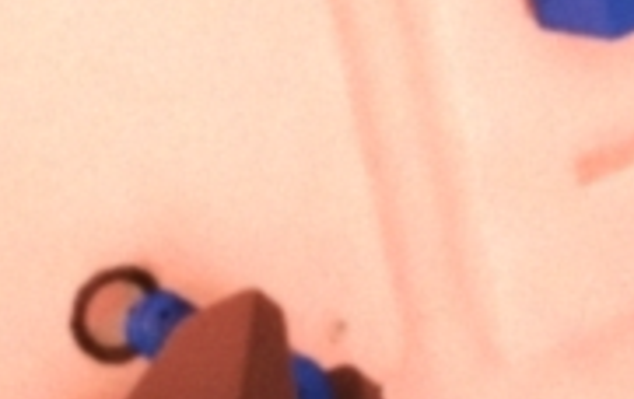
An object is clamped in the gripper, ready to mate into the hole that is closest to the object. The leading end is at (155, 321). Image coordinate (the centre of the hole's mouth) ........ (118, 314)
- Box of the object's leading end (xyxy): [123, 287, 186, 355]
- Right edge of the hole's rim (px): (150, 310)
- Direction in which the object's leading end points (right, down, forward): [-0.47, -0.21, 0.86]
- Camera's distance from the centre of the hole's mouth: 18.3 cm
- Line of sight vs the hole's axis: 26 degrees
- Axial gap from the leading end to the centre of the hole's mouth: 18.8 mm
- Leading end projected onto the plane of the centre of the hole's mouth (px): (101, 278)
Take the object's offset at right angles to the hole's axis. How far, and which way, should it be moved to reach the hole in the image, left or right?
2.2 mm right
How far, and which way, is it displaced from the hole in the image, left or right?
2.2 mm left
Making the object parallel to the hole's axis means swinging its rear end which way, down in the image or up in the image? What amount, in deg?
Can't tell exactly from this view: somewhere between 15 degrees up and 15 degrees down. I'd look again from closer, or from another side.
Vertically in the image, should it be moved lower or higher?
Lower
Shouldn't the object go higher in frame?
No
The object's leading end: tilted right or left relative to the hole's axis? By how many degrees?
Can't tell exactly from this view: probably between 18 degrees left and 12 degrees right. A closer look or another angle would help.
